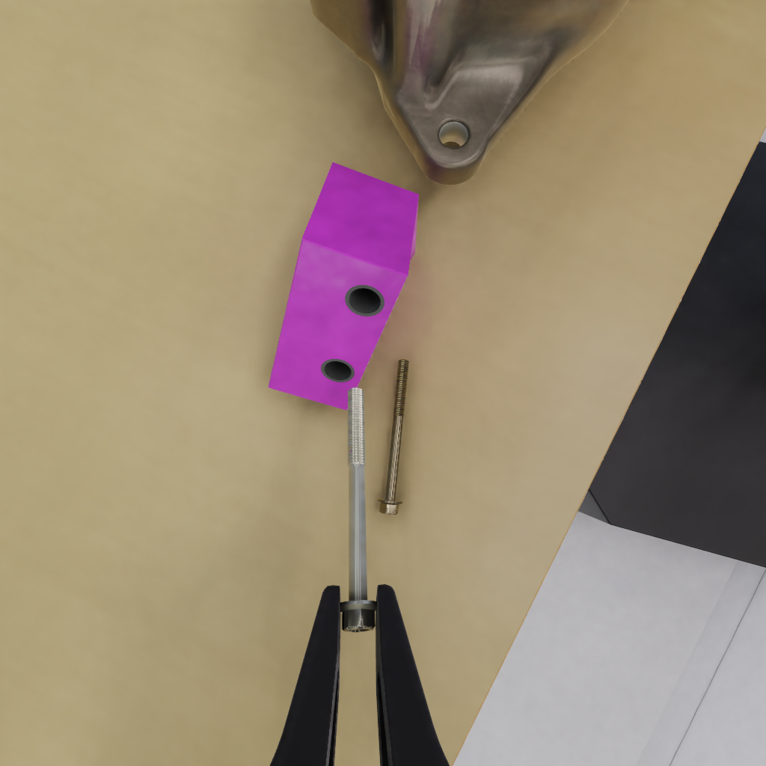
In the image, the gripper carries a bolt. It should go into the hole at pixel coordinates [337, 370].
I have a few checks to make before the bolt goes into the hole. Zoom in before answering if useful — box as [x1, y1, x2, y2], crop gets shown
[210, 270, 480, 540]
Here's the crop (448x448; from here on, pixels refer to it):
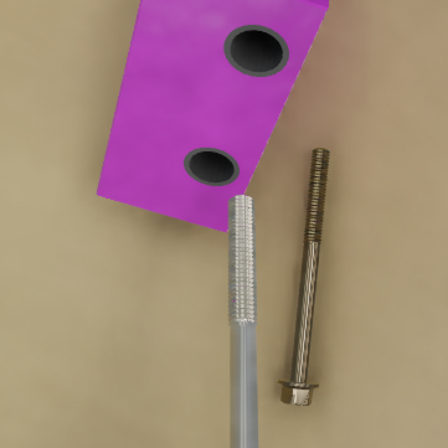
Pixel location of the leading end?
(241, 199)
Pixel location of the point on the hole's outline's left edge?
(189, 162)
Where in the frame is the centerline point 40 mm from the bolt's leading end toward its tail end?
(244, 422)
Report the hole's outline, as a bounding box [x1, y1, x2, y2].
[188, 151, 234, 182]
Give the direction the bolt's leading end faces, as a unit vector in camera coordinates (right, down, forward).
[-0.04, -0.83, 0.55]
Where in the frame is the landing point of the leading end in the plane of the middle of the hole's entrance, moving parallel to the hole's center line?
(255, 130)
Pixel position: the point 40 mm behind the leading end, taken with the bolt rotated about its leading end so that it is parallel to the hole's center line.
(200, 406)
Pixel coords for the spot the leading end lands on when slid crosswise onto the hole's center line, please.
(195, 235)
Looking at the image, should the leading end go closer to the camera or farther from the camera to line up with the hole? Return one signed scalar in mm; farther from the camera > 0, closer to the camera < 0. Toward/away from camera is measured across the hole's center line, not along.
13.2
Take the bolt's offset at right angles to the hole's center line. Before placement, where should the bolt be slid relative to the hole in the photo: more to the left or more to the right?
It should be slid more to the left.
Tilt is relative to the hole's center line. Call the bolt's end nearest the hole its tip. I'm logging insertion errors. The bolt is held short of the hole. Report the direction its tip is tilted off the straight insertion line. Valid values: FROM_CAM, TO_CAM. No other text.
TO_CAM
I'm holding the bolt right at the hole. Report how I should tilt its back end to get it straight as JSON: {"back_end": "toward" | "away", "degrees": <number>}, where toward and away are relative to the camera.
{"back_end": "toward", "degrees": 6}
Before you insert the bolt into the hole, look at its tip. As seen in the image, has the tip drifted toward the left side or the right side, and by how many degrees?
The left side, 10 degrees
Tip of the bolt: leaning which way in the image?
Left
